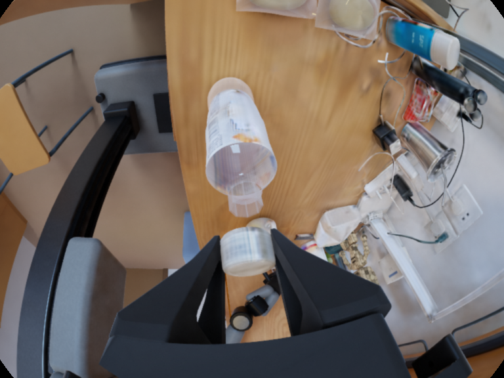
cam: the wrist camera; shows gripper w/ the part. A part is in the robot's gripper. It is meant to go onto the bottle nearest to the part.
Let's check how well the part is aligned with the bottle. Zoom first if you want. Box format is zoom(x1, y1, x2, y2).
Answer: zoom(170, 150, 320, 300)
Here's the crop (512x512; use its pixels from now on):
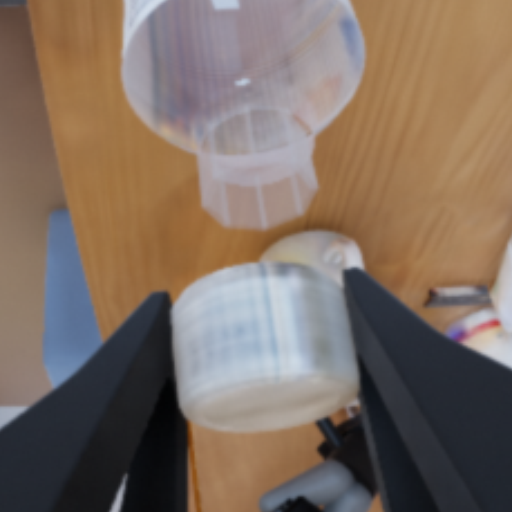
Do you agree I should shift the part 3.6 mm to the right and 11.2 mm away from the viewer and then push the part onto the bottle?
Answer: Yes. It's already straight, so go ahead.
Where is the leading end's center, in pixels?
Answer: (256, 299)
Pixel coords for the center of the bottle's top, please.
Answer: (260, 198)
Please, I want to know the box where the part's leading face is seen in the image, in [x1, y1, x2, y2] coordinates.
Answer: [176, 258, 335, 334]
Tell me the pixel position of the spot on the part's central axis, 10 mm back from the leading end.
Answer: (264, 353)
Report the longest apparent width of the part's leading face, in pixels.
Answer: 160
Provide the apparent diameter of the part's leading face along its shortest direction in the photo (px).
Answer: 74
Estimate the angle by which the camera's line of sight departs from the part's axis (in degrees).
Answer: 63
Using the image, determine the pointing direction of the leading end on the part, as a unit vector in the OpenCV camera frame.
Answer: [-0.14, -0.75, 0.64]
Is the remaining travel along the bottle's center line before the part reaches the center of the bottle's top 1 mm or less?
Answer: No
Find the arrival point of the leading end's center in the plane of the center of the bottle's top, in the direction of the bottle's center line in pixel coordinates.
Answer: (237, 166)
